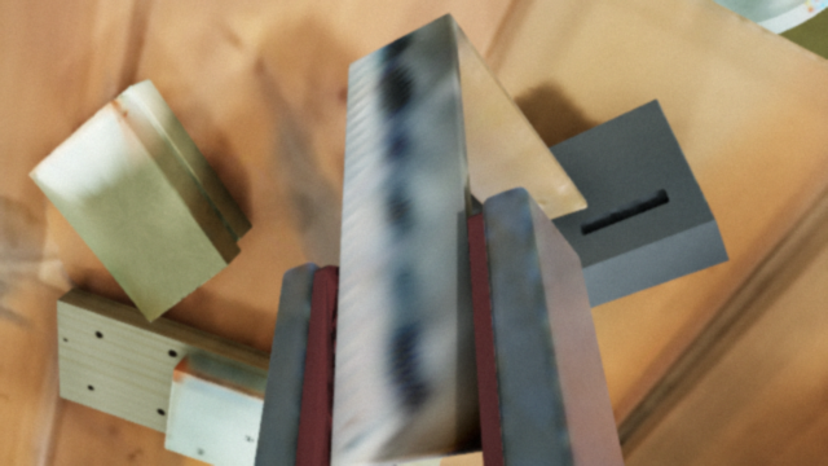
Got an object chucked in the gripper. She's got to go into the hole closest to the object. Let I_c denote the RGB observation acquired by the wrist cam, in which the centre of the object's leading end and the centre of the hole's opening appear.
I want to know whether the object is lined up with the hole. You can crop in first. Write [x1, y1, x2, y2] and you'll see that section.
[340, 0, 780, 440]
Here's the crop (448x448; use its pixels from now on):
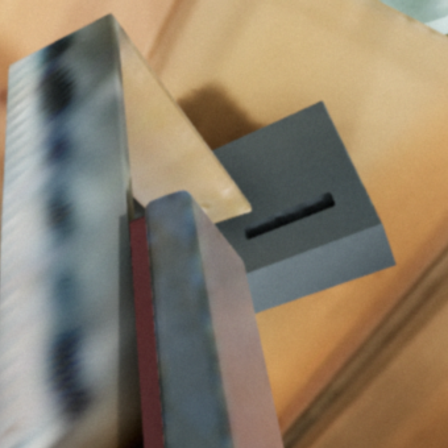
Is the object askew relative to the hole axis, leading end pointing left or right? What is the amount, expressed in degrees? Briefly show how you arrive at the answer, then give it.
Leading end at [211, 221]
50 mm back along its center line: [101, 86]
If it were straight, that would be at [106, 84]
The difference has a component of 5.4 px left
At about 5.99 px/mm, that's 5.4 / 5.99 = 0.9 mm
Its rear end leans asin(0.9 / 50) = 1° that way, so its leading end points right
Final answer: right, 1°
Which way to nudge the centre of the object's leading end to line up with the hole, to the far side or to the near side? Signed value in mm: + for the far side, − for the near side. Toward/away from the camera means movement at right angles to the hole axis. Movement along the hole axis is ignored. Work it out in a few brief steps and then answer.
Leading end at [211, 221], hole at [287, 216]
Gap along the axis ≈ 5.9 mm
Pushed straight in, it lands at [219, 232]
Its miss has a component of 21.6 px to the far side
Scale that way ≈ 3.71 px/mm
Offset = 21.6 / 3.71 = 5.8 mm
Final answer: -5.8
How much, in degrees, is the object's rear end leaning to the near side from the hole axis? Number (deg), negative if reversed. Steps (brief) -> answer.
Leading end at [211, 221]
50 mm back along its center line: [101, 86]
If it were straight, that would be at [106, 84]
The difference has a component of 1.8 px to the far side
At about 3.85 px/mm, that's 1.8 / 3.85 = 0.5 mm
Its rear end leans asin(0.5 / 50) = 1° that way, so its leading end points to the near side
Final answer: -1
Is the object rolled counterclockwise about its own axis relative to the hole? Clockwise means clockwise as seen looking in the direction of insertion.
no
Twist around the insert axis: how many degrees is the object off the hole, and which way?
6°, clockwise
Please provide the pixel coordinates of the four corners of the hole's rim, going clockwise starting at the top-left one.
[242, 226], [329, 191], [336, 205], [246, 240]
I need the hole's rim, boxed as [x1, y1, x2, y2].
[242, 191, 336, 240]
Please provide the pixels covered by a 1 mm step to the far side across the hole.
3.9
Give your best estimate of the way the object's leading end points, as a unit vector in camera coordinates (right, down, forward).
[0.53, 0.44, 0.73]
